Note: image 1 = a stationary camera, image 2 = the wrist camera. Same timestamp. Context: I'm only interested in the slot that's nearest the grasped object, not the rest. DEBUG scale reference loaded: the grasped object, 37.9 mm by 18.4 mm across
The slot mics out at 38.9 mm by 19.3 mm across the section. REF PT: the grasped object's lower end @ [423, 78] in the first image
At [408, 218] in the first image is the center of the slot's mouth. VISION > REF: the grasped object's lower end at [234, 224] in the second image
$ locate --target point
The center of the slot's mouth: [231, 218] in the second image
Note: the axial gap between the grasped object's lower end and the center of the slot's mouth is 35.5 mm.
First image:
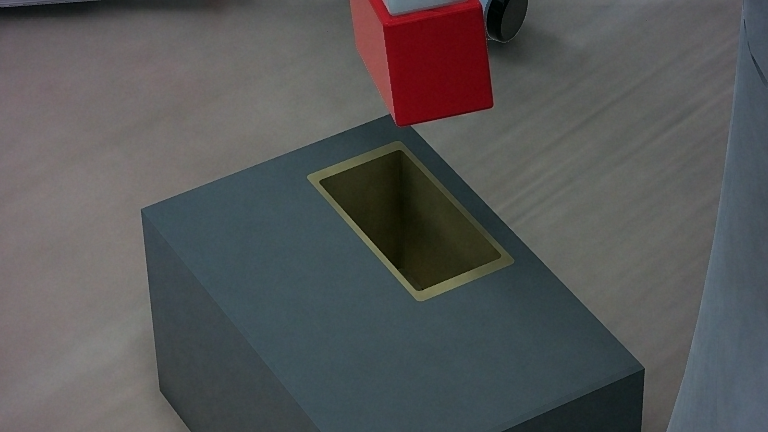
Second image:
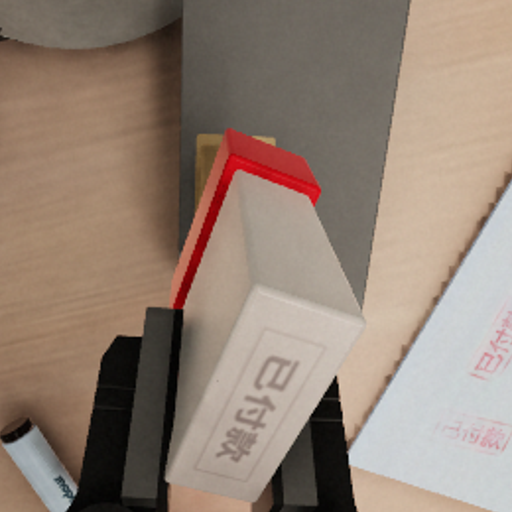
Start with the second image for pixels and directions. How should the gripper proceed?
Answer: Swing the grasped object's rear end 14° toward the top of the picture, pivoting on its leading end. Twist it 17° counterclockwise, as seen from its rear end. Move the grasped object 2.1 mm right and 2.8 mm toward the bottom of the picture. Then push it straight in.
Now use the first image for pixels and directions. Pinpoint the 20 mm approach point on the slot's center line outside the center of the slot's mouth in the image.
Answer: [407, 139]
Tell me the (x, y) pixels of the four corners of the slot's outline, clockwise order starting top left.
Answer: [317, 181], [400, 148], [503, 256], [417, 292]
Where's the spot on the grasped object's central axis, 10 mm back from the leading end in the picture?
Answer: [417, 29]
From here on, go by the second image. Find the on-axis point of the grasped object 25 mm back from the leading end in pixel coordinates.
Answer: [239, 272]
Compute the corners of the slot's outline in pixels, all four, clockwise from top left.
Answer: [201, 144], [270, 147], [259, 284], [197, 282]
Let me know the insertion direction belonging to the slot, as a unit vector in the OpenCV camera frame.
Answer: [-0.05, -0.39, 0.92]
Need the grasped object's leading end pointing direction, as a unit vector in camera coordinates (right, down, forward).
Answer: [-0.01, -0.60, 0.80]
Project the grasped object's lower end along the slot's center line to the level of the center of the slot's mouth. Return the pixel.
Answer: [224, 208]
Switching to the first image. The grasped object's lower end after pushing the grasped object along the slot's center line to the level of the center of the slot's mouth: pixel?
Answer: [425, 221]
